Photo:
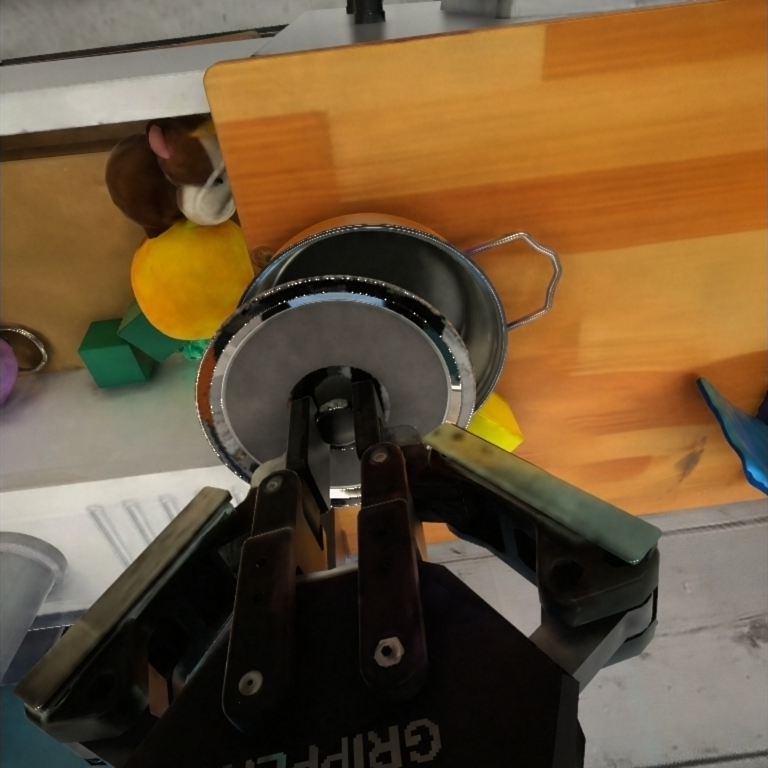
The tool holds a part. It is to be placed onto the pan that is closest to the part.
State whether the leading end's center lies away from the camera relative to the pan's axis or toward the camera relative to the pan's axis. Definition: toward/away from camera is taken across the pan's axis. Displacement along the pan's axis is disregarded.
away
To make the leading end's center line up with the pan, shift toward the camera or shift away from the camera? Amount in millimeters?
toward, 12.8 mm
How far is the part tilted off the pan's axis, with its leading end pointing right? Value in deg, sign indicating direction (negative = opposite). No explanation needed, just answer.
0
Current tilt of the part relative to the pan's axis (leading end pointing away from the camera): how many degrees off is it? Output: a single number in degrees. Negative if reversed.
4
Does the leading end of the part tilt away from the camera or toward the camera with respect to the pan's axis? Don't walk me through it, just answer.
away
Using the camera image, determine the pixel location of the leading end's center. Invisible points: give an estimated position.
(338, 404)
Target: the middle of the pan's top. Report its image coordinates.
(371, 360)
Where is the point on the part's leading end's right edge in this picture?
(473, 394)
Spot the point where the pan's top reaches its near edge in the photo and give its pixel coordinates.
(365, 223)
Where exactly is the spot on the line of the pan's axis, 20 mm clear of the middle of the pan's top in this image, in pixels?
(375, 394)
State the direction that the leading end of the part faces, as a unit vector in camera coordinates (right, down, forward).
[-0.09, -0.54, 0.84]
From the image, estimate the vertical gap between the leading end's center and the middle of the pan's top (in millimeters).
7.9 mm
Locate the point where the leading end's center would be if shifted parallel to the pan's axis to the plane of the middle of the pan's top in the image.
(338, 390)
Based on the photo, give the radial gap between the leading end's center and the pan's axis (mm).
18.0 mm
